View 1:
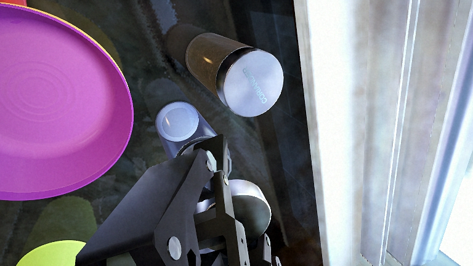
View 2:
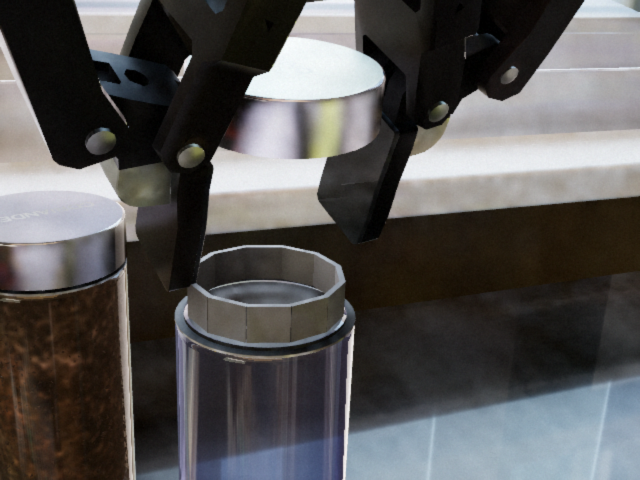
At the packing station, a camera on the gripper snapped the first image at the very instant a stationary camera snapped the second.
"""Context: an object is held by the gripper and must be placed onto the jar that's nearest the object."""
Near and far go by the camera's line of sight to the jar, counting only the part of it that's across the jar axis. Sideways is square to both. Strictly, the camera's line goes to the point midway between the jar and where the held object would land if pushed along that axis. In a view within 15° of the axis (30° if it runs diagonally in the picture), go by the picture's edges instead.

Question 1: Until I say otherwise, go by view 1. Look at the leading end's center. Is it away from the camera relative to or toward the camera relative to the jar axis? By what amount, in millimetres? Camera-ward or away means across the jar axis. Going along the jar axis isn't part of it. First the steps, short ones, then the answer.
View 1: leading end at (229, 208), jar at (207, 171)
View 2: leading end at (282, 119), jar at (266, 273)
Let g be the gap along the axis, d the offset away from view 1's camera, and s the offset to the right in view 1
s ≈ -0.1 mm
In view 1 it looks 25.7 mm out along the axis: 0.63 g + 0.77 d = 25.7
In view 2 it looks 34.3 mm out along the axis: 0.92 g + 0.16 d + 0.36 s = 34.3
Solving: g = 36.7 mm, d = 3.3 mm
Answer: Away, 3.3 mm

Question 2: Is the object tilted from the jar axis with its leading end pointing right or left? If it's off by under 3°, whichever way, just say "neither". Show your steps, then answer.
Leading end at (229, 208)
10 mm back along its center line: (233, 221)
If it were straight, that would be at (236, 220)
The difference has a component of 2.7 px left
At about 1.81 px/mm, that's 2.7 / 1.81 = 1.5 mm
Its back end leans asin(1.5 / 10) = 9° that way, so its leading end points right
Answer: Right
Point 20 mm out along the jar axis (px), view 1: (217, 188)
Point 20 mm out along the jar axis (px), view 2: (268, 192)
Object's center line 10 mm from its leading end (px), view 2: (285, 75)
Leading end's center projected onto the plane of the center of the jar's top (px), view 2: (278, 271)
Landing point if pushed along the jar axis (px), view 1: (209, 174)
